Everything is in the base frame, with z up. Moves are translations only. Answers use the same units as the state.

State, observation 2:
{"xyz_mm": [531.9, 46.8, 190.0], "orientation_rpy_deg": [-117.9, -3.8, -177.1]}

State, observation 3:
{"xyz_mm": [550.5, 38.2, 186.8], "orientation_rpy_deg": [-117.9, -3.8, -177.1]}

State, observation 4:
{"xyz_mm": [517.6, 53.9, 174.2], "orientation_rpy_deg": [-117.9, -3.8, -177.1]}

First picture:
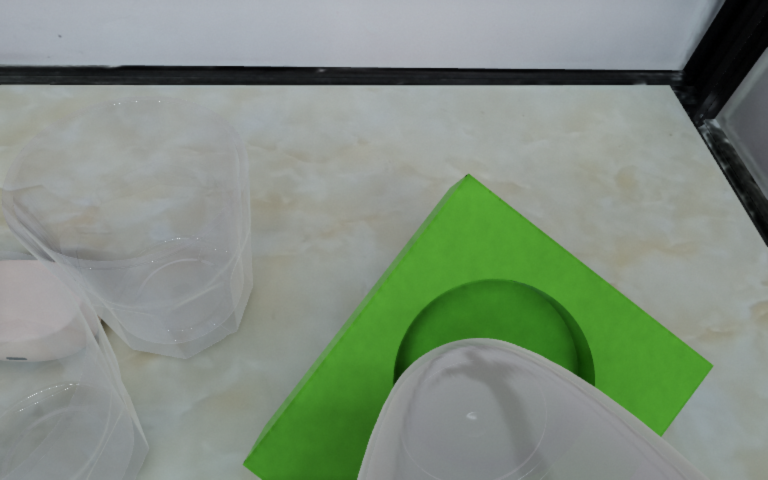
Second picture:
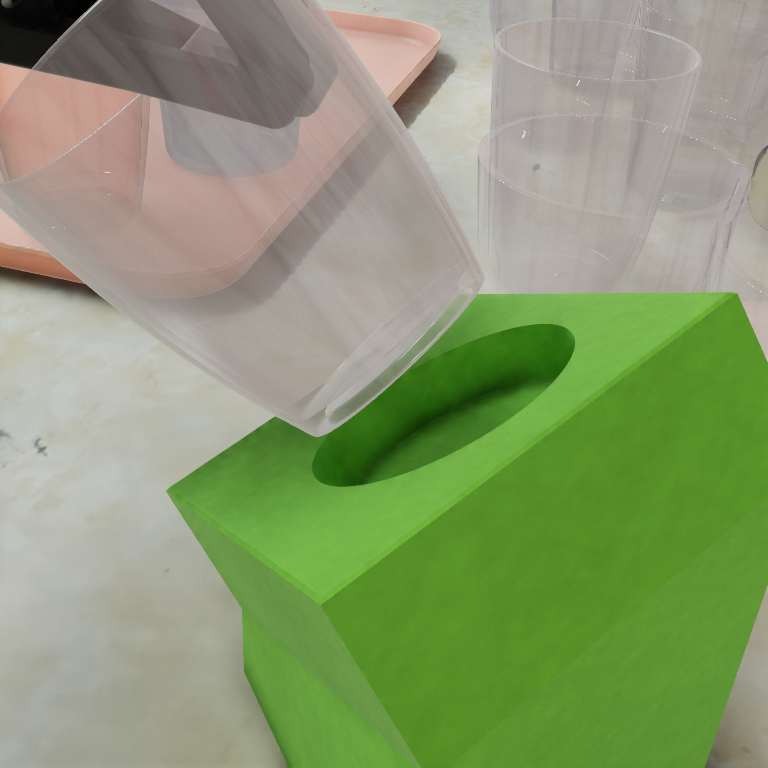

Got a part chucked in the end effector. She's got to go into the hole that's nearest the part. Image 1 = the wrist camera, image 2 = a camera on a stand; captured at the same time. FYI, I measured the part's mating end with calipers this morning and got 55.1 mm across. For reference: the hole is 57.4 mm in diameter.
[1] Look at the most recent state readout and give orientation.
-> [-117.9, -3.8, -177.1]
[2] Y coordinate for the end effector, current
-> 53.9 mm
